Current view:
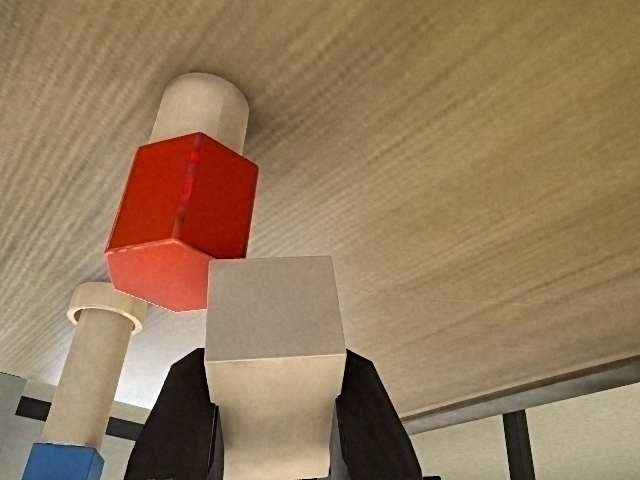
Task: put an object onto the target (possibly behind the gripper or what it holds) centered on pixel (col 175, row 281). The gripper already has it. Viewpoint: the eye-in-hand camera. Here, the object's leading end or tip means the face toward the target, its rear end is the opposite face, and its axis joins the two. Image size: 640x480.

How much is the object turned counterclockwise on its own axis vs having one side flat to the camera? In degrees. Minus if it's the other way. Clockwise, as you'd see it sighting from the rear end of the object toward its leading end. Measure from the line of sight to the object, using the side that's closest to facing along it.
-1
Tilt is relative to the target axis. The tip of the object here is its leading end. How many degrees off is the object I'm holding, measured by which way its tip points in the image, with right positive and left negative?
-6°
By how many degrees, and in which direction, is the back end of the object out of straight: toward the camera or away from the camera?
13°, toward the camera
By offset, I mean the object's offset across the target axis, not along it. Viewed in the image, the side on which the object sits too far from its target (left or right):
Right
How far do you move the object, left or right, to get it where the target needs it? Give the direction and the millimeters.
29.6 mm left
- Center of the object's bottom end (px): [272, 333]
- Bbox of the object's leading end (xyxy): [208, 253, 331, 394]
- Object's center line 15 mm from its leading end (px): [274, 380]
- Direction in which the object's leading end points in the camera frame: [-0.10, -0.70, 0.70]
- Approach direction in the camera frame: [0.05, -0.83, 0.55]
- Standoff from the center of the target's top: 14.8 mm
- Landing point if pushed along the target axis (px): [277, 287]
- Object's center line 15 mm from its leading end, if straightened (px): [266, 385]
